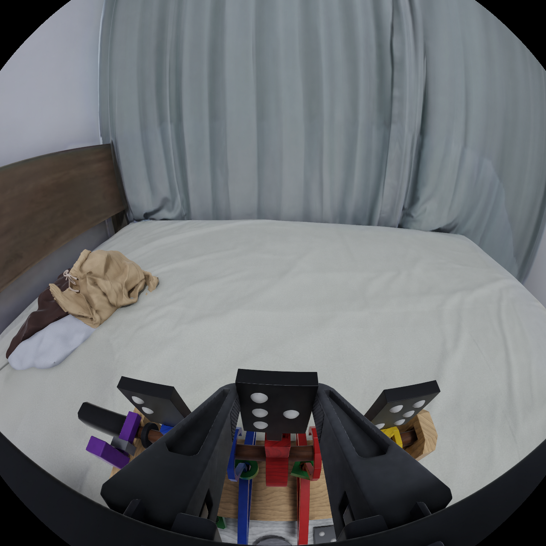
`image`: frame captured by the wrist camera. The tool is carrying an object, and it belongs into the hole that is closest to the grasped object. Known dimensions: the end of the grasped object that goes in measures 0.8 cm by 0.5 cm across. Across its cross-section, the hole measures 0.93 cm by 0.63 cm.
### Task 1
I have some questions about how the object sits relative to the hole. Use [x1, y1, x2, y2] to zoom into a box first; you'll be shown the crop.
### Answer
[210, 400, 310, 500]
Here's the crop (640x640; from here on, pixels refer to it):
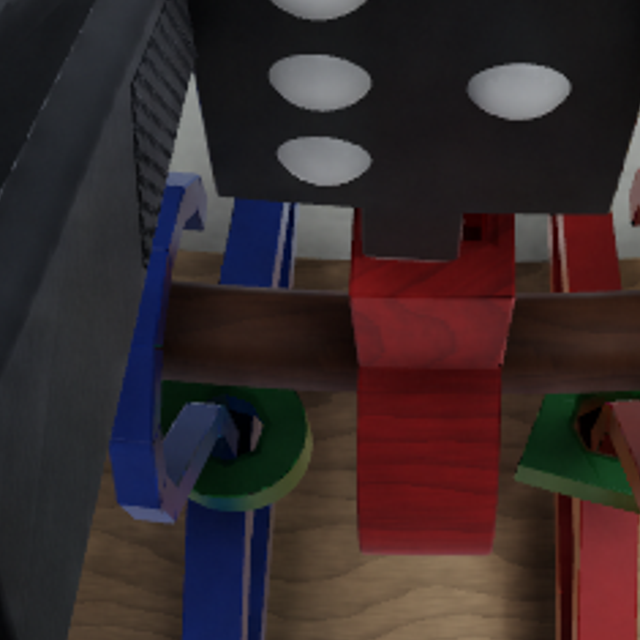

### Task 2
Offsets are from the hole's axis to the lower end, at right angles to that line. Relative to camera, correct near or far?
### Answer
Far

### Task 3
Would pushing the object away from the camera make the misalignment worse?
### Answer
No

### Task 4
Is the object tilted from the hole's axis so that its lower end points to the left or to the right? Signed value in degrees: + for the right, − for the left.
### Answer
-1

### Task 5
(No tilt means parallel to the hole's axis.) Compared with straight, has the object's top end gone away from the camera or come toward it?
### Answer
Away

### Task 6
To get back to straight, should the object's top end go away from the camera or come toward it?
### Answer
Toward

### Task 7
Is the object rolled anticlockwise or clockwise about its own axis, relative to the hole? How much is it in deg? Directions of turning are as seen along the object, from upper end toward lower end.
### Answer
1° clockwise

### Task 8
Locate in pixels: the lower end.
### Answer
(411, 245)

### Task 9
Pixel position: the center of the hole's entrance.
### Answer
(433, 206)

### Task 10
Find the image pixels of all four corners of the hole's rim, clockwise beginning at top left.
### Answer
(377, 169), (491, 171), (492, 242), (374, 240)

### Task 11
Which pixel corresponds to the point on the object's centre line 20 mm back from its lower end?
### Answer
(416, 146)

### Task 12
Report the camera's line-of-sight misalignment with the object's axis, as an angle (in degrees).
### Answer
23

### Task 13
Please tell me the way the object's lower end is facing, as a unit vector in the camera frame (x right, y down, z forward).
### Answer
[-0.01, 0.90, 0.44]

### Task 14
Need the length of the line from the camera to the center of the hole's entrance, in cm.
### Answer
14.0 cm

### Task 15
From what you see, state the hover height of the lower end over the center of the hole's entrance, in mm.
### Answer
1.3

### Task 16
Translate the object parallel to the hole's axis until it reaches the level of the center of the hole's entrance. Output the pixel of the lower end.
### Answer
(411, 250)

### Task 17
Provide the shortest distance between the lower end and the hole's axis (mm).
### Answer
4.8
